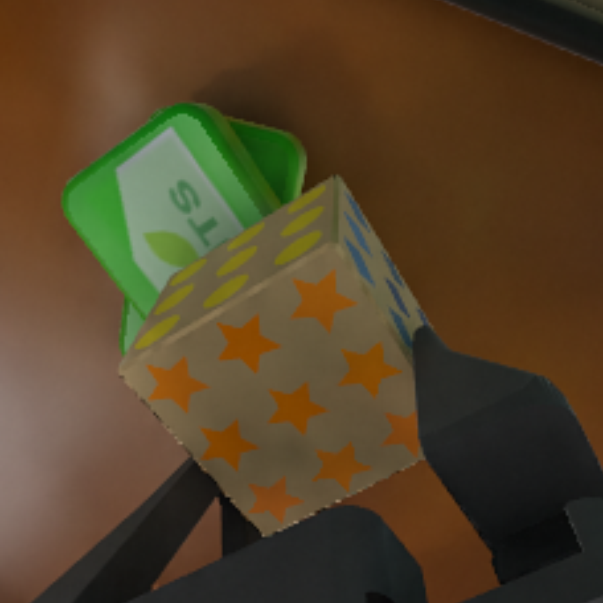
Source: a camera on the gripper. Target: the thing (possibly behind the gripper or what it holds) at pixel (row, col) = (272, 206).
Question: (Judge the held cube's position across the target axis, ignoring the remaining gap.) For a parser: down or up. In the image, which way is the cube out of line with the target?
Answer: down
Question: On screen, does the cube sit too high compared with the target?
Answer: No
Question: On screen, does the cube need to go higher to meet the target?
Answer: Yes
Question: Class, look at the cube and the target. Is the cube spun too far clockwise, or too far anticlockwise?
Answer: clockwise
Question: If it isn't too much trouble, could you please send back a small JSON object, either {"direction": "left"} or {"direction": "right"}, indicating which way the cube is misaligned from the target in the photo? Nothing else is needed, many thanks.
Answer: {"direction": "right"}
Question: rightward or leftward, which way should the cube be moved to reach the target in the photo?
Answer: leftward
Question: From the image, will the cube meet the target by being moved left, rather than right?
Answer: Yes
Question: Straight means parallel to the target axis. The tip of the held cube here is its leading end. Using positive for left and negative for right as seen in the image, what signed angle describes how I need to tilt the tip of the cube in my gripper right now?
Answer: -4.0°
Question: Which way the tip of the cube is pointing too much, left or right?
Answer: It points too much to the left.
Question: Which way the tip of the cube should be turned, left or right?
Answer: It should be turned to the right.
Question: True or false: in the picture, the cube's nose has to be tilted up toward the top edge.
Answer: False
